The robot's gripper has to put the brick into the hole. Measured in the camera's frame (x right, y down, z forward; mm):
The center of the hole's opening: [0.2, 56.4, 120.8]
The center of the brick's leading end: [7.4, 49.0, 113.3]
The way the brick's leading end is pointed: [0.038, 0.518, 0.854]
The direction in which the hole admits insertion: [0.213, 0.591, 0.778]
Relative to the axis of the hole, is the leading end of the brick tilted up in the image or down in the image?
Up
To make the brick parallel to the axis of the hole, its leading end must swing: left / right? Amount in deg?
Right, 10°
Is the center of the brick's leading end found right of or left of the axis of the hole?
Right
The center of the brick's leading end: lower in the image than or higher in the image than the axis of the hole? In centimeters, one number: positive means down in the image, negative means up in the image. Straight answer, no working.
-0.1
